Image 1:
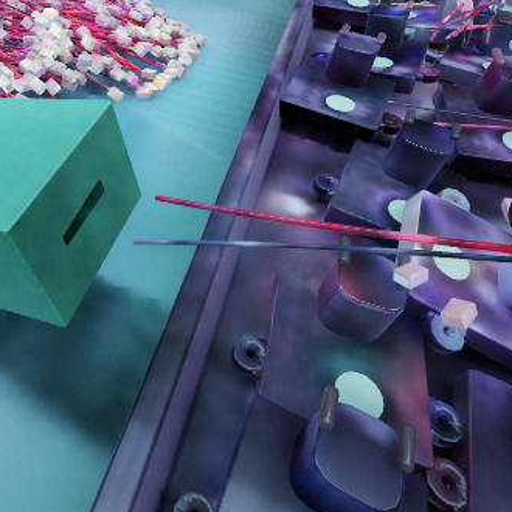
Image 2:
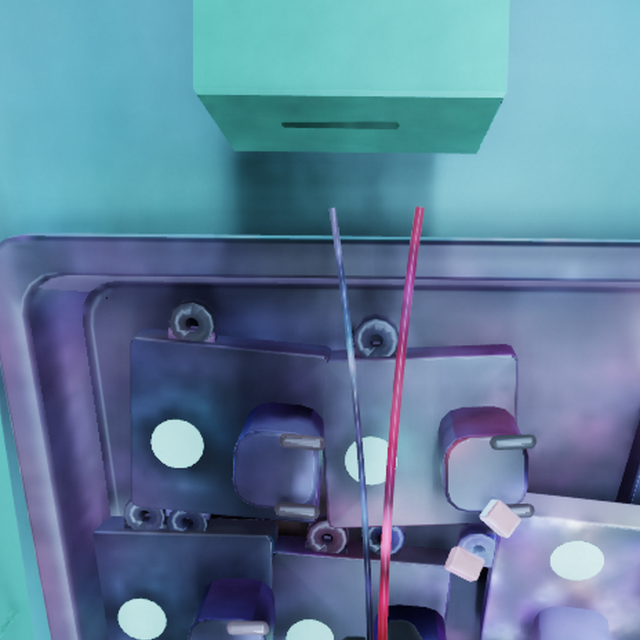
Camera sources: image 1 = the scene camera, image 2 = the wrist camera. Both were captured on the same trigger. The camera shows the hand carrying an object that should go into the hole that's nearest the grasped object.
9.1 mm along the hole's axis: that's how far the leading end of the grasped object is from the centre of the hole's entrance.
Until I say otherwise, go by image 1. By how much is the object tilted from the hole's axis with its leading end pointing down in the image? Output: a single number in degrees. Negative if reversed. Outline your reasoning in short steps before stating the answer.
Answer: Leading end at (145, 218)
50 mm back along its center line: (469, 252)
If it were straight, that would be at (466, 267)
The difference has a component of 14.3 px up in the image
At about 7.32 px/mm, that's 14.3 / 7.32 = 2.0 mm
Its rear end leans asin(2.0 / 50) = 2° that way, so its leading end points down in the image
Final answer: 2
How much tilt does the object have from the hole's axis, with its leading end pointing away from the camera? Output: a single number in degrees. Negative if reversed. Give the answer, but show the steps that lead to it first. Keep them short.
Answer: If it were straight, the object would be seen about 65° from end-on
It's seen about 62° from end-on
Its rear end leans 65 - 62 = 3° towards the camera, so its leading end points away from the camera
Final answer: 3
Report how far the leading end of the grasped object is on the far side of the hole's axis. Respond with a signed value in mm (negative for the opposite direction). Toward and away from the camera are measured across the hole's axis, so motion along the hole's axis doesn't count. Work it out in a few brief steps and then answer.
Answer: Image 1: leading end at (145, 218), hole at (84, 211)
Image 2: leading end at (376, 207), hole at (340, 125)
Let g be the gap along the axis, d the offset away from image 1's camera, and s the offset downward in image 1
s ≈ -0.4 mm
In image 1 it looks 11.4 mm out along the axis: 0.84 g + 0.55 d = 11.4
In image 2 it looks 4.9 mm across the axis (right is positive): 0.68 d - 0.74 s = 4.9
Solving: g = 9.1 mm, d = 6.8 mm
Final answer: 6.8
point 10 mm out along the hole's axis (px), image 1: (132, 218)
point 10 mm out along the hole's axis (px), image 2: (339, 206)
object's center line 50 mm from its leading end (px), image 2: (373, 583)
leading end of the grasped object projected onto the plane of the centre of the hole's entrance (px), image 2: (377, 136)
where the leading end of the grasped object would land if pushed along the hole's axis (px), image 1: (103, 212)
